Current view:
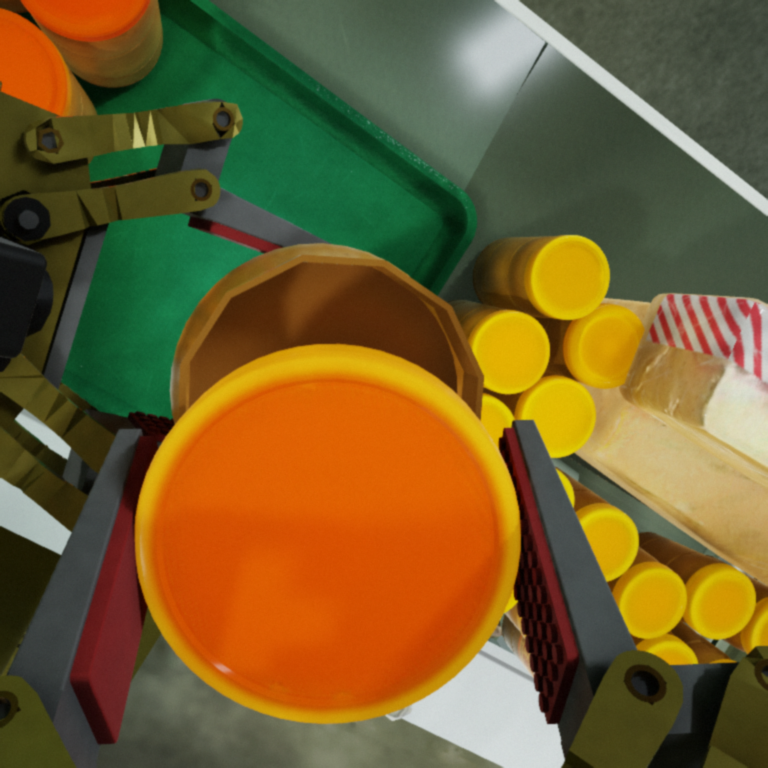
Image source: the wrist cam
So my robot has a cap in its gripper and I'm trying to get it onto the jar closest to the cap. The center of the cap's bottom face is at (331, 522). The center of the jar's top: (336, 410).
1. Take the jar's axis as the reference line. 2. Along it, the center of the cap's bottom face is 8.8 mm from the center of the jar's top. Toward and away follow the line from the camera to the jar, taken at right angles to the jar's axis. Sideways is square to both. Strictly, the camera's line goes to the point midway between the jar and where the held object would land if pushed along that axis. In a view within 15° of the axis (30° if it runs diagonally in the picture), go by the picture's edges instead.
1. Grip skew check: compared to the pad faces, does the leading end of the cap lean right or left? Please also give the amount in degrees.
1° right

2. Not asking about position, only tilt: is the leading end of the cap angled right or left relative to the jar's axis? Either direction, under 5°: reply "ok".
Right

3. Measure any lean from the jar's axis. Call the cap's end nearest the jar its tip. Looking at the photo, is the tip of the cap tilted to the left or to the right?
To the right.

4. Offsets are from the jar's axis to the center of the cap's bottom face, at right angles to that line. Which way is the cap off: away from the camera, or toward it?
away

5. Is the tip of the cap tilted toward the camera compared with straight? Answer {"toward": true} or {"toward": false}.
{"toward": false}

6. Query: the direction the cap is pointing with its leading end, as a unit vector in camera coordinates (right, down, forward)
[-0.04, -0.14, 0.99]

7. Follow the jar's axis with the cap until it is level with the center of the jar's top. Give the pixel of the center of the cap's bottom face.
(326, 509)

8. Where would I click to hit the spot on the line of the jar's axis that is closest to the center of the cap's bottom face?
(342, 418)

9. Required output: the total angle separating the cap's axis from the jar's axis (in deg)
9
